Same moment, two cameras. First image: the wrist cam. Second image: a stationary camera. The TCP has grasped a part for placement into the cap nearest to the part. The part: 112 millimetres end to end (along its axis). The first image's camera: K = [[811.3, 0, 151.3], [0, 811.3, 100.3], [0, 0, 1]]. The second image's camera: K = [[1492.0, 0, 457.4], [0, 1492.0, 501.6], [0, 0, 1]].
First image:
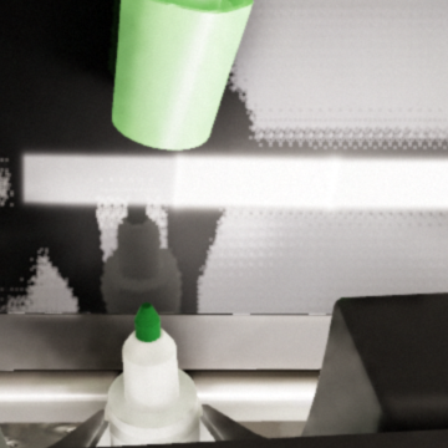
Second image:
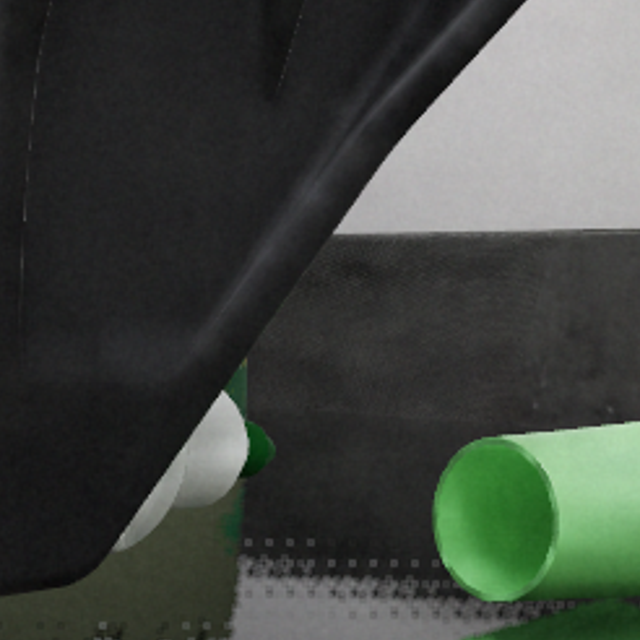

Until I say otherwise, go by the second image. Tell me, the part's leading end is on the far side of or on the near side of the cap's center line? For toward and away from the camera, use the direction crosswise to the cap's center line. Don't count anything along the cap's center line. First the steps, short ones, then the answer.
The second image: leading end at (267,451), cap at (493,520)
The first image: leading end at (146,304), cap at (161,124)
Let g be the gap along the axis, d the offset away from the second image's camera, and s the offset downward in the second image
s ≈ -6.6 mm
In the second image it looks 17.0 mm out along the axis: 0.64 g + 0.77 d + 0.03 s = 17.0
In the first image it looks 30.0 mm out along the axis: 0.88 g + 0.02 d - 0.47 s = 30.0
Solving: g = 30.6 mm, d = -3.1 mm
So: Near side
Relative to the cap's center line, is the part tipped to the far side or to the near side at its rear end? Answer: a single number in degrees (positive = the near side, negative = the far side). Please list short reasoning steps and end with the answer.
If it were straight, the part would be seen about 48° from end-on
It's seen about 36° from end-on
Its rear end leans 48 - 36 = 12° to the near side, so its leading end points to the far side
So: 12
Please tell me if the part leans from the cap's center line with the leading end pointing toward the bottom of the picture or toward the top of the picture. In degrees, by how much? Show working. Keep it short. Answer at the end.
Leading end at (267,451)
10 mm back along its center line: (185,444)
If it were straight, that would be at (163,452)
The difference has a component of 7.3 px toward the top of the picture
At about 13.91 px/mm, that's 7.3 / 13.91 = 0.5 mm
Its rear end leans asin(0.5 / 10) = 3° that way, so its leading end points toward the bottom of the picture
So: 3° down
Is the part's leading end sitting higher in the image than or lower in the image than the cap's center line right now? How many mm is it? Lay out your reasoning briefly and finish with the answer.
Leading end at (267,451), cap at (493,520)
Gap along the axis ≈ 30.6 mm
Pushed straight in, it lands at (515,447)
Its miss has a component of 71.1 px toward the top of the picture
Scale that way ≈ 10.69 px/mm
Offset = 71.1 / 10.69 = 6.7 mm
So: 6.7 mm higher
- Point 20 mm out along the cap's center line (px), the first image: (140,227)
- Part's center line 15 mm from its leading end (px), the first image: (151,375)
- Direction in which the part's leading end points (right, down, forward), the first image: [-0.05, -0.92, -0.39]
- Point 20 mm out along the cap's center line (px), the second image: (341,530)
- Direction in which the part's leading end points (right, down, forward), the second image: [0.48, 0.02, 0.88]
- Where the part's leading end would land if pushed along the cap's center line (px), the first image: (179,148)
